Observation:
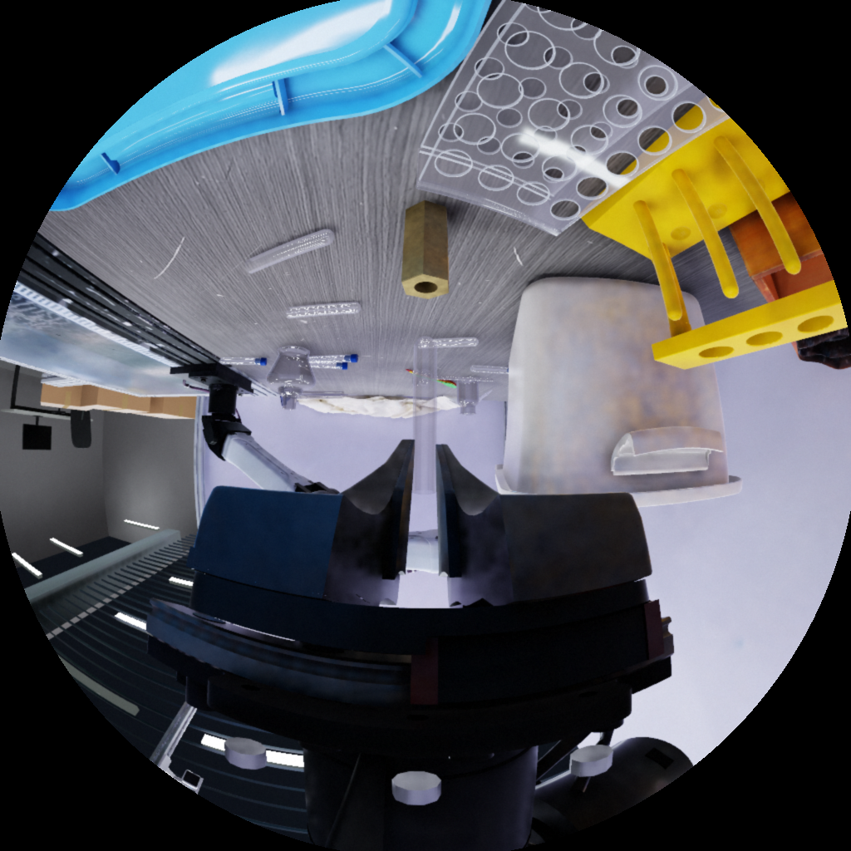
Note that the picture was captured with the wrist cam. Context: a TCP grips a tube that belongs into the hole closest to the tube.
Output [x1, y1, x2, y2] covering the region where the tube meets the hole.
[330, 230, 530, 430]
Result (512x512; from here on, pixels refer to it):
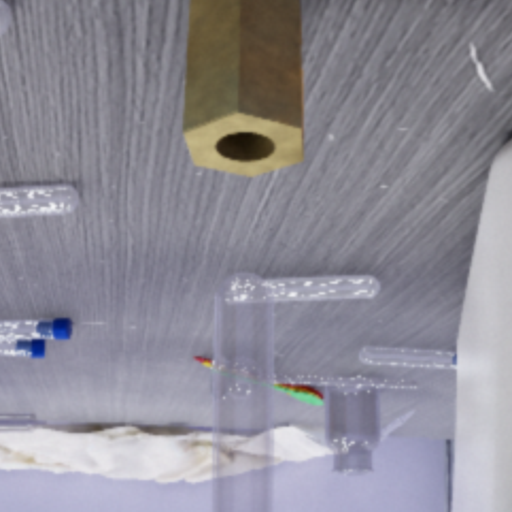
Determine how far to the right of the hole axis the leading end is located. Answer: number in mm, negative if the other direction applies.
0
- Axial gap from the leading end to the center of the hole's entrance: 29 mm
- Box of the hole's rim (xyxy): [215, 132, 275, 161]
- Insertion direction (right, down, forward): [0.01, -1.00, 0.07]
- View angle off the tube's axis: 72.7 degrees
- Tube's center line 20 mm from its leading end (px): (243, 372)
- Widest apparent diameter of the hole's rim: 60 px
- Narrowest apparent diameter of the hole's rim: 29 px
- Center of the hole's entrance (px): (245, 147)
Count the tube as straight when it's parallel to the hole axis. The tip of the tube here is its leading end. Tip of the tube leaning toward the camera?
Yes
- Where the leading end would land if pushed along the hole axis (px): (246, 148)
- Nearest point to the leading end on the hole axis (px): (243, 272)
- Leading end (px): (244, 273)
